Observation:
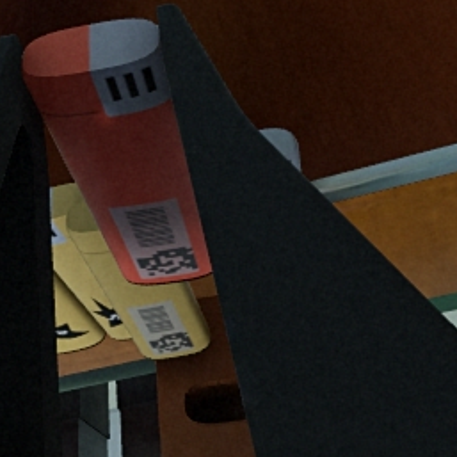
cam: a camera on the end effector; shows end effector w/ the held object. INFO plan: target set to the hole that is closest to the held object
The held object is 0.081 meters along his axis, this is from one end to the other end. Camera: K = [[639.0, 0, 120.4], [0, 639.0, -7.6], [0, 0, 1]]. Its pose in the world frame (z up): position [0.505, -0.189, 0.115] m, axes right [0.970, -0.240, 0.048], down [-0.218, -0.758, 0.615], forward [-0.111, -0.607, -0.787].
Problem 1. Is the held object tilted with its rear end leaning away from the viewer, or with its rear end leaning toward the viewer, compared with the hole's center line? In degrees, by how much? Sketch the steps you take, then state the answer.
If it were straight, the held object would be seen about 30° from end-on
It's seen about 26° from end-on
Its rear end leans 30 - 26 = 4° toward the viewer, so its leading end points away from the viewer
Answer: 4 degrees toward
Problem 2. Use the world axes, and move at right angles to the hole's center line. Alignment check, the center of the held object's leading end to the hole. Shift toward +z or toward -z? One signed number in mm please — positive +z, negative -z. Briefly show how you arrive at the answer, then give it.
Move to the right ≈ -0.1 mm, along [0.97, 0.00, -0.24]
Move away from the viewer ≈ -3.6 mm, along [-0.24, 0.00, -0.97]
z: -0.1 × -0.24 + -3.6 × -0.97 = 3.5 mm
Answer: 3.5
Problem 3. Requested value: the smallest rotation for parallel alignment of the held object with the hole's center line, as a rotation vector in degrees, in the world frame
[-4, 0, 1]
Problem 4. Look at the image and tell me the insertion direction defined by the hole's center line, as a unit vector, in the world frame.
[0.00, -1.00, 0.00]
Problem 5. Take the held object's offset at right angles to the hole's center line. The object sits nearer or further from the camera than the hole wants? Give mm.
Further, 3.6 mm.
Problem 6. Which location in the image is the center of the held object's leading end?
(171, 261)
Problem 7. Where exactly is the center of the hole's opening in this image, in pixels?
(223, 400)
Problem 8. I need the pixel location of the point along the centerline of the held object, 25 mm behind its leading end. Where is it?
(152, 212)
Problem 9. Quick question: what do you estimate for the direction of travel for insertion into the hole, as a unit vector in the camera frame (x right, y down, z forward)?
[0.24, 0.76, 0.61]
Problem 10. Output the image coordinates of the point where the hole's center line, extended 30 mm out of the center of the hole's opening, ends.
(209, 362)
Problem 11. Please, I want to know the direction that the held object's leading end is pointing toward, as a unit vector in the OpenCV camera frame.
[0.22, 0.72, 0.66]
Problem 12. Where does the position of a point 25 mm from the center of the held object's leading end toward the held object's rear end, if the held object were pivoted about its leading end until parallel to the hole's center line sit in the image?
(149, 205)
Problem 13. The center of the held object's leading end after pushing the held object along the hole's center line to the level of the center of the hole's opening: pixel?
(219, 388)
